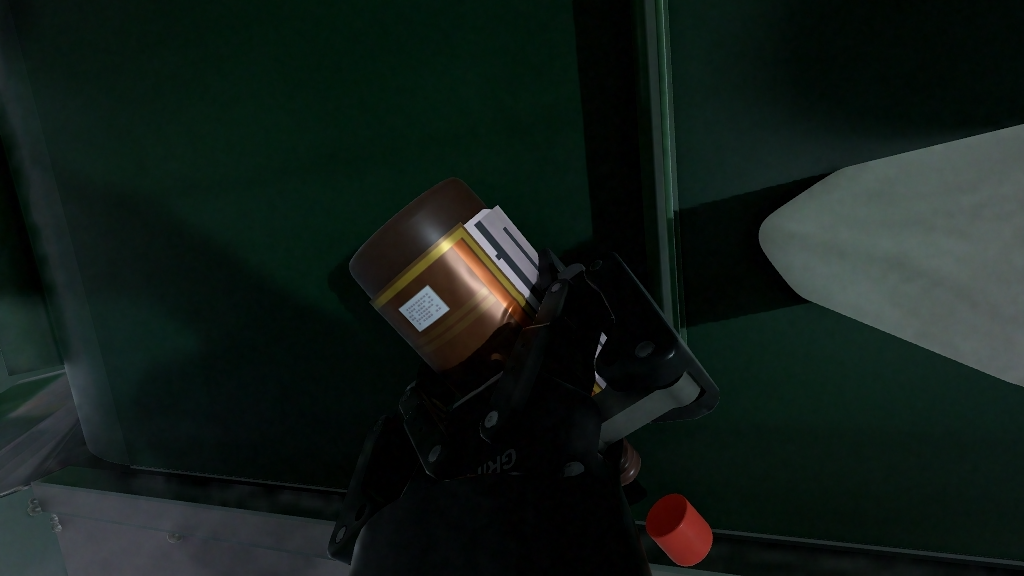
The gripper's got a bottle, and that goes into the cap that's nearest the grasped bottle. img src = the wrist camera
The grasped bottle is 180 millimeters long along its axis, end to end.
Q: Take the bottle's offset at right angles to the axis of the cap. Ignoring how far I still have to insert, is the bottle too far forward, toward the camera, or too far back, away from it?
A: It's too far back.
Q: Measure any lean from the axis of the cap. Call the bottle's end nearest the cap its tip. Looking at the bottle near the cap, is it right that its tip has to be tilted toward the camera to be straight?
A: Yes
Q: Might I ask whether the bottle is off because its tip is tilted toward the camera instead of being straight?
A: No
